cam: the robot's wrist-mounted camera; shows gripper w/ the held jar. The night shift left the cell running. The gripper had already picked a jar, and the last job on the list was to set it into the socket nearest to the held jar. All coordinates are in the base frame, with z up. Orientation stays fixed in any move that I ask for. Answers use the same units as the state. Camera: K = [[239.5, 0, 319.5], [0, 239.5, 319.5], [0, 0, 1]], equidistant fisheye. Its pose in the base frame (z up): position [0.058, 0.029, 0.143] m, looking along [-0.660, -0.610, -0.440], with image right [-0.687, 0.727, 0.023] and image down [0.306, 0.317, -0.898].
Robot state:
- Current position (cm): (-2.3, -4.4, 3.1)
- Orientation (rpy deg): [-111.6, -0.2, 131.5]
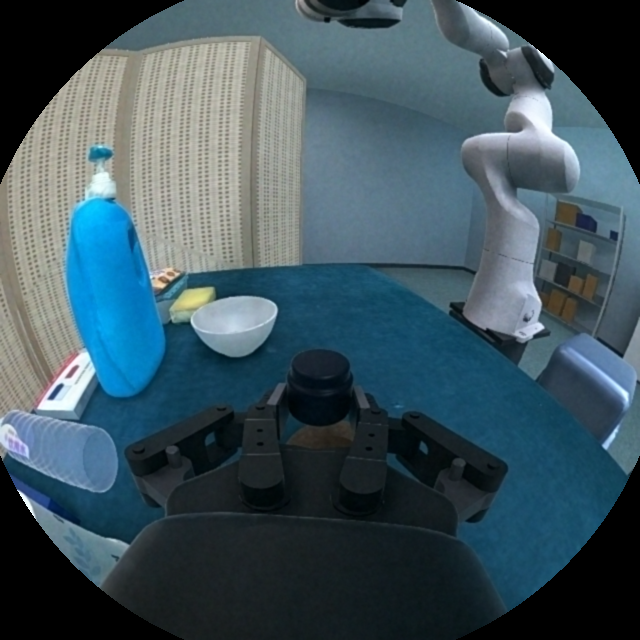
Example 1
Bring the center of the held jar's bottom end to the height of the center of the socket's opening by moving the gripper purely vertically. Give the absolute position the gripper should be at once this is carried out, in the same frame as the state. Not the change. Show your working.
Now at (-2.3, -4.4, 3.1)
Move by (0.0, 0.0, -3.3)
x: -2.3 + 0.0 = -2.3
y: -4.4 + 0.0 = -4.4
z: 3.1 - 3.3 = -0.2
=> (-2.3, -4.4, -0.2)
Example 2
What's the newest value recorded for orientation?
[-111.6, -0.2, 131.5]
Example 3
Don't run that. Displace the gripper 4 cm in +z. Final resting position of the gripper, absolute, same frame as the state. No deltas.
(-2.3, -4.4, 7.1)
